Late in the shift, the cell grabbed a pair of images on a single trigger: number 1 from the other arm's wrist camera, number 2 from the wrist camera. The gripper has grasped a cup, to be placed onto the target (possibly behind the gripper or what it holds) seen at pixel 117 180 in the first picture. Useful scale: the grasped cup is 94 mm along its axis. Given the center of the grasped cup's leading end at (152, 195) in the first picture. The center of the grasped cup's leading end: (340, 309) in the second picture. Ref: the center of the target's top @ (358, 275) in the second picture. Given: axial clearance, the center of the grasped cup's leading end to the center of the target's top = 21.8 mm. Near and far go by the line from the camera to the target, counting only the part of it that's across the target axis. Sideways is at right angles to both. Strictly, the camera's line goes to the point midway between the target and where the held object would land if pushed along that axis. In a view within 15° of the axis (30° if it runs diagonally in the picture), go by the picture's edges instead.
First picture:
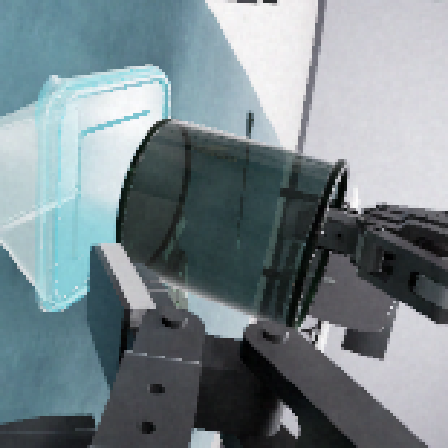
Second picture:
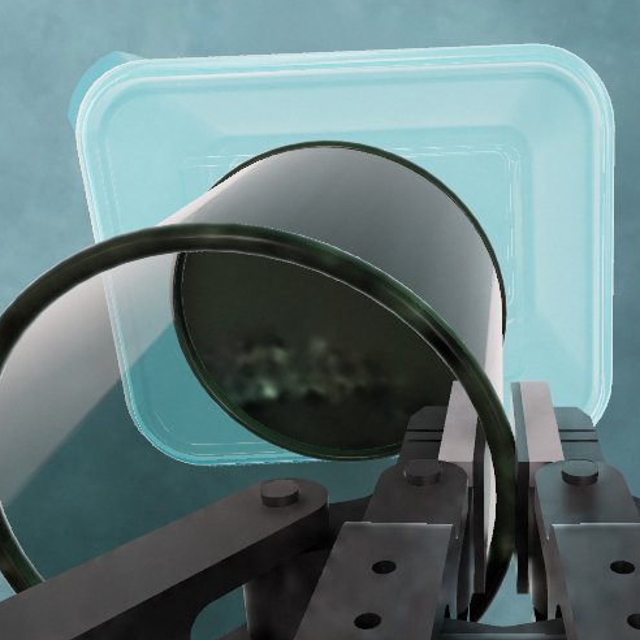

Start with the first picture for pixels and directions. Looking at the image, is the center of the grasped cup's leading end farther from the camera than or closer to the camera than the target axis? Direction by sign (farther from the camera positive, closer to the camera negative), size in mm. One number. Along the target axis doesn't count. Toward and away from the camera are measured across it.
-1

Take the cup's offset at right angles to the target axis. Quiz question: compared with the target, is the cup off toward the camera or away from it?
Toward it

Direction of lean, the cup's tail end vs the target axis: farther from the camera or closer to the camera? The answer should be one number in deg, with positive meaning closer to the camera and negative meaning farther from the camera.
1

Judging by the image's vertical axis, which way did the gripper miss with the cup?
Down

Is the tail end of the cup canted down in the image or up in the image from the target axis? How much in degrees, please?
Down, 4 degrees

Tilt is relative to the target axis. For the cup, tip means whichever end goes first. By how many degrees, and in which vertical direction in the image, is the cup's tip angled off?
4° up

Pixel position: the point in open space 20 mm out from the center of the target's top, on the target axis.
(151, 186)

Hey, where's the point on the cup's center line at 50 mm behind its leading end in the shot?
(241, 223)

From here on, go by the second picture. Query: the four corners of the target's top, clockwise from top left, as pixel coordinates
(174, 160), (518, 145), (525, 380), (211, 394)

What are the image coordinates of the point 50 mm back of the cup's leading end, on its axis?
(298, 390)

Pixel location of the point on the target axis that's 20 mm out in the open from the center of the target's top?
(349, 293)

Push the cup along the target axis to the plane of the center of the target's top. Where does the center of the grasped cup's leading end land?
(351, 289)

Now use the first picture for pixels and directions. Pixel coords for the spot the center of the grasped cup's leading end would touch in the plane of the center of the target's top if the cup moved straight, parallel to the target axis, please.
(115, 187)
